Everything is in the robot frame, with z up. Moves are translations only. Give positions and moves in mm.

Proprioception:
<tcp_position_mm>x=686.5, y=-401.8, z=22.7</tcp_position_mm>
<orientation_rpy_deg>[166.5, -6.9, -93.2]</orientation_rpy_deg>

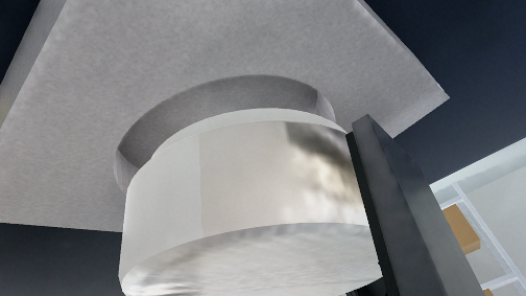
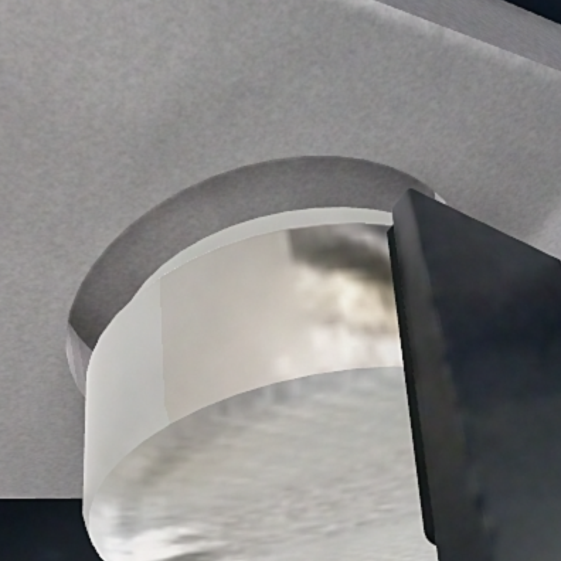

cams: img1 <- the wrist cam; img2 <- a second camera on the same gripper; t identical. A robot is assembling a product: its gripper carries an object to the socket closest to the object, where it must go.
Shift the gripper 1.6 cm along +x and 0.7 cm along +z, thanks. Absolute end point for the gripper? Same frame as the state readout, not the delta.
x=702.5, y=-401.8, z=29.7

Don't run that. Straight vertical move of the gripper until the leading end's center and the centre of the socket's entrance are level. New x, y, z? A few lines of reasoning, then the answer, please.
Now at x=686.5, y=-401.8, z=22.7
Move by x=0.0, y=0.0, z=-11.3
x: 686.5 + 0.0 = 686.5
y: -401.8 + 0.0 = -401.8
z: 22.7 - 11.3 = 11.4
So: x=686.5, y=-401.8, z=11.4

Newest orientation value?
[166.5, -6.9, -93.2]
